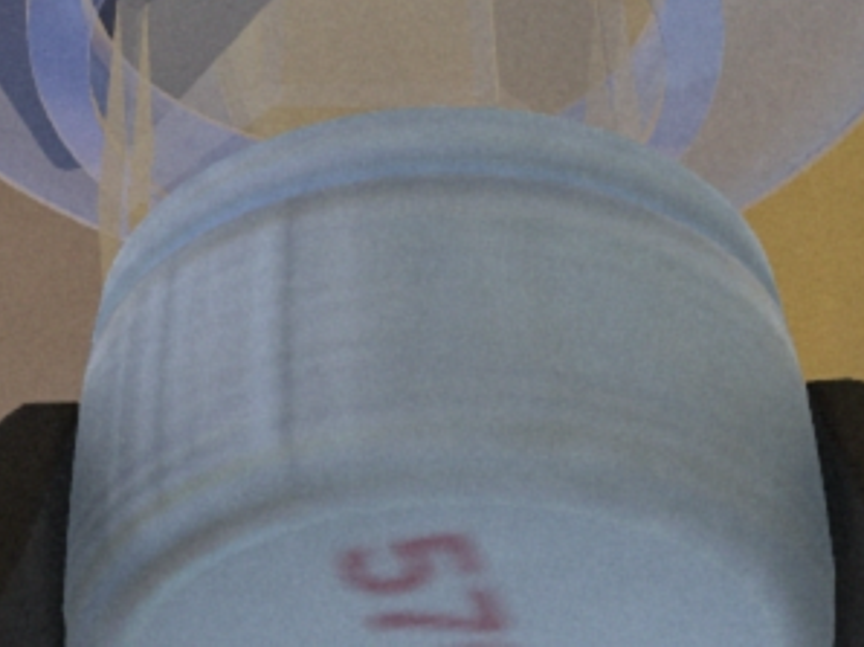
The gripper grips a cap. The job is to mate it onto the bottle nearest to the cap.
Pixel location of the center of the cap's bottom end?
[437, 324]
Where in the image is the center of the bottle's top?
[374, 285]
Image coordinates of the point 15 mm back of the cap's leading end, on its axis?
[449, 610]
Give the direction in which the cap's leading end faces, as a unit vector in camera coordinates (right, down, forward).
[-0.02, -0.67, 0.74]
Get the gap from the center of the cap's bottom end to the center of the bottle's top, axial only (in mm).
1.9 mm
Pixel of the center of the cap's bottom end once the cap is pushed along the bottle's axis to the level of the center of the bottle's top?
[436, 293]
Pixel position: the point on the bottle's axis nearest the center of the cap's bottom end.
[375, 315]
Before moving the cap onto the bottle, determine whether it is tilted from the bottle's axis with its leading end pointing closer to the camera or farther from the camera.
closer
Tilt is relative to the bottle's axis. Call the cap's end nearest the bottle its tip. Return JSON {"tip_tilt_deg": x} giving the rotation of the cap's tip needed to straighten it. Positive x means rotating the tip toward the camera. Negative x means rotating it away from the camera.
{"tip_tilt_deg": -5.6}
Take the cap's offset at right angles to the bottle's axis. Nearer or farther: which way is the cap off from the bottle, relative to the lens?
Farther
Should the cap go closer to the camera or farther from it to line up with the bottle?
Closer
